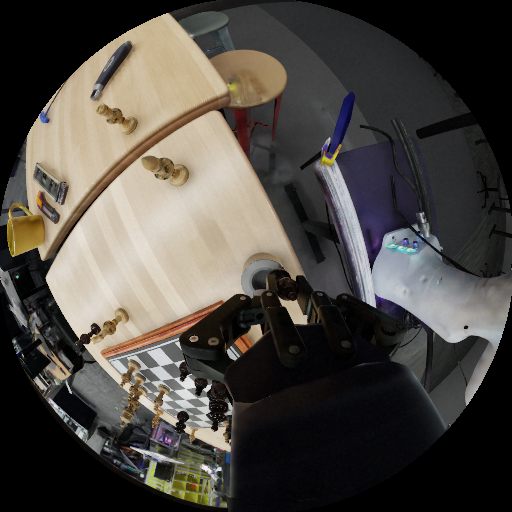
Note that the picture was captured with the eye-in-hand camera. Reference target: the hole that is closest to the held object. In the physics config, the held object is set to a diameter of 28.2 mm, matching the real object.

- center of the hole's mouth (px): (264, 282)
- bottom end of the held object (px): (277, 280)
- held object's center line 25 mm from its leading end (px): (282, 285)
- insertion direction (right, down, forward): [-0.02, -0.25, 0.97]
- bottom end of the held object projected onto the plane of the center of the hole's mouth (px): (277, 278)

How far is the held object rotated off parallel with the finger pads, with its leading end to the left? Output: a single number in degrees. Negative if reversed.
3

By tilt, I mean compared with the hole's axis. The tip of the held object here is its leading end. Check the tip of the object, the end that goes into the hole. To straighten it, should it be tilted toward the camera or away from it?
Toward the camera

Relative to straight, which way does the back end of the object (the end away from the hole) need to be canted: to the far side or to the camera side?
Far side

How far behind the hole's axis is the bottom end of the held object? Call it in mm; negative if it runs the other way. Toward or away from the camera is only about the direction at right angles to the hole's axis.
-0.3

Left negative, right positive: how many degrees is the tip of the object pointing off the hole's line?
-5°

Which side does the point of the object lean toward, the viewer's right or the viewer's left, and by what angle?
The viewer's left, 5°
